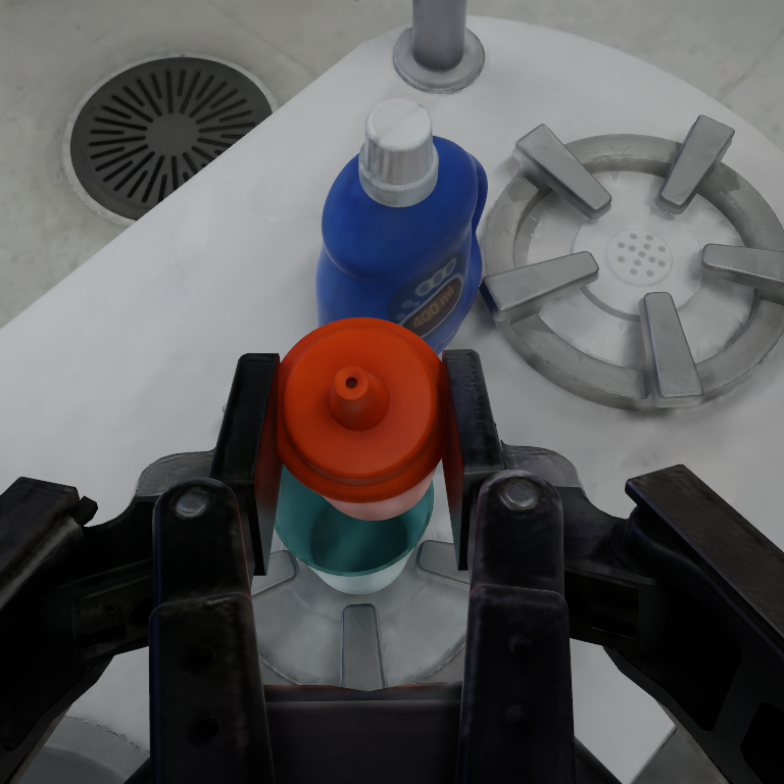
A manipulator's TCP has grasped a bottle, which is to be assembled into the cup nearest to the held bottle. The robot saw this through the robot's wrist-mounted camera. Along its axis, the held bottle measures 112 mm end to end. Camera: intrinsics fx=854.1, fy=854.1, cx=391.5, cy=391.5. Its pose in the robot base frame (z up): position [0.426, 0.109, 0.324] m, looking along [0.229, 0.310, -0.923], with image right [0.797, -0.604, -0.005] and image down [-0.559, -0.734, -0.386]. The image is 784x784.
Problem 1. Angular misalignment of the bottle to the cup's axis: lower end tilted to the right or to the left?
Right
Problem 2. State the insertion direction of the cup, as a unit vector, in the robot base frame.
[0.00, 0.00, -1.00]
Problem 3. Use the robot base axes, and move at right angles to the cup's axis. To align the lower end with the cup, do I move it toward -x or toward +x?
-x
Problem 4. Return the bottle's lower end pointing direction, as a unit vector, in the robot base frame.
[0.13, 0.16, -0.98]
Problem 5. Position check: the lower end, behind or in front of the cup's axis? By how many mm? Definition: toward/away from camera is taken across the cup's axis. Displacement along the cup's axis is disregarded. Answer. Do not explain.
5.5 mm behind
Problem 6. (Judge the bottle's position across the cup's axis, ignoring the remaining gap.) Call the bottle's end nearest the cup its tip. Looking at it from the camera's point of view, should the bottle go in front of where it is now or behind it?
front
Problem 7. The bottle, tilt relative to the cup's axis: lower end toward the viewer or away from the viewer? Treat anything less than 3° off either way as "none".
Away
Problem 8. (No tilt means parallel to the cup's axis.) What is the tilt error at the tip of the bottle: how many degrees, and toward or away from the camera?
12° away from the camera
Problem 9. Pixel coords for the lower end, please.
(373, 458)
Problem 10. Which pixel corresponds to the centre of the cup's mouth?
(351, 493)
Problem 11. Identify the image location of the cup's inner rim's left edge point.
(272, 503)
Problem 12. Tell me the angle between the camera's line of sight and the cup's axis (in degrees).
16
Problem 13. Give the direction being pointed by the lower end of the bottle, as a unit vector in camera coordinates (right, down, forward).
[0.01, 0.19, 0.98]
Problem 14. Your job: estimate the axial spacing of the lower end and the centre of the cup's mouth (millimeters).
12.7
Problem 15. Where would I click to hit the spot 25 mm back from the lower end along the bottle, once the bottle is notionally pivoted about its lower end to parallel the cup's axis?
(371, 428)
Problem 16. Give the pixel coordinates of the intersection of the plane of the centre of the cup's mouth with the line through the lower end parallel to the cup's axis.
(374, 471)
